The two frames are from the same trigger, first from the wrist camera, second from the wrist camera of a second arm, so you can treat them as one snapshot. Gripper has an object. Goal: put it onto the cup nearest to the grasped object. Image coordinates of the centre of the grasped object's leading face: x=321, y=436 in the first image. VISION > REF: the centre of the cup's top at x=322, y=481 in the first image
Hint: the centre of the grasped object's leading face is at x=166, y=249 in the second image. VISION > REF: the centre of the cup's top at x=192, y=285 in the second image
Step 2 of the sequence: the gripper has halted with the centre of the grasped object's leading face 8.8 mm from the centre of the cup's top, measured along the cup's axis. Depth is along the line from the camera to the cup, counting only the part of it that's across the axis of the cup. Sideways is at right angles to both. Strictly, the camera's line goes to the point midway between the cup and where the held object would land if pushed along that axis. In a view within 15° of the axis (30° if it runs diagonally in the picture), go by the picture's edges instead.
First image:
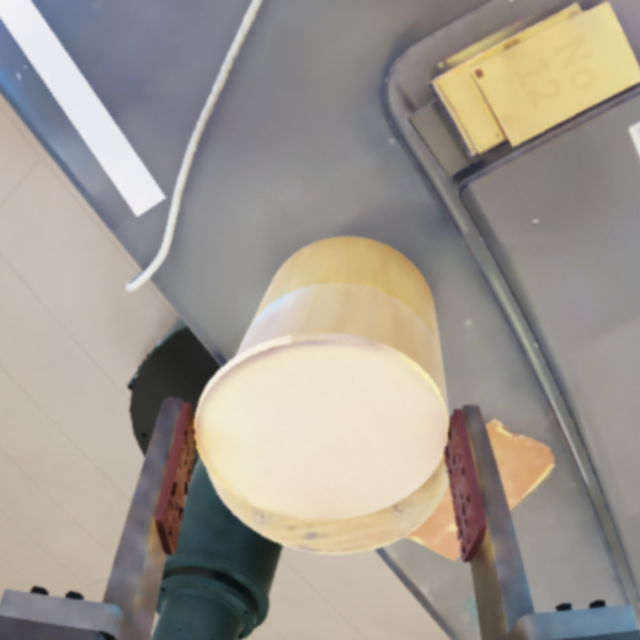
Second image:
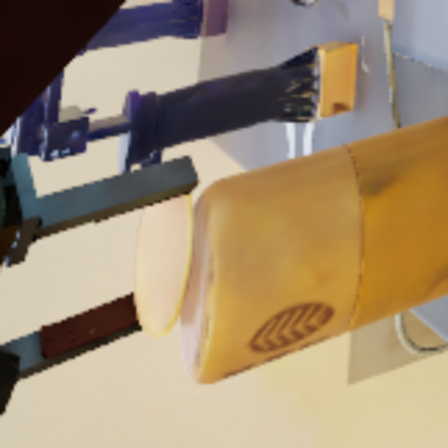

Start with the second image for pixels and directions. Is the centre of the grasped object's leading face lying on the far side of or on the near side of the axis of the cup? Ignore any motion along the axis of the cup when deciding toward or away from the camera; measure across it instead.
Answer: far side

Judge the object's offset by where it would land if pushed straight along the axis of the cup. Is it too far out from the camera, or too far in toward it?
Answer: Too far out from the camera, 16.6 mm.

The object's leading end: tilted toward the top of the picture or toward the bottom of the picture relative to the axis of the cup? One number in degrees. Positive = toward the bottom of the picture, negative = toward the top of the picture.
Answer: -1

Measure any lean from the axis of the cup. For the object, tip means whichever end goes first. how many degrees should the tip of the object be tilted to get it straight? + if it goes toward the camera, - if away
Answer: +10°

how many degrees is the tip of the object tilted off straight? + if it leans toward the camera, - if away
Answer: -10°
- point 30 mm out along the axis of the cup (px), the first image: x=310, y=549
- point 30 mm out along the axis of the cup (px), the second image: x=114, y=310
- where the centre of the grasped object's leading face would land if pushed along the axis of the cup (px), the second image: x=188, y=242
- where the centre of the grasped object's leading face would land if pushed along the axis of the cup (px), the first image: x=324, y=418

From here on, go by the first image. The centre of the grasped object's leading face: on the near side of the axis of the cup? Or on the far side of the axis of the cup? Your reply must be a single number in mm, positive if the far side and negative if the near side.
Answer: -24.9

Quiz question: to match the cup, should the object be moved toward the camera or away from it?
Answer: Away from it
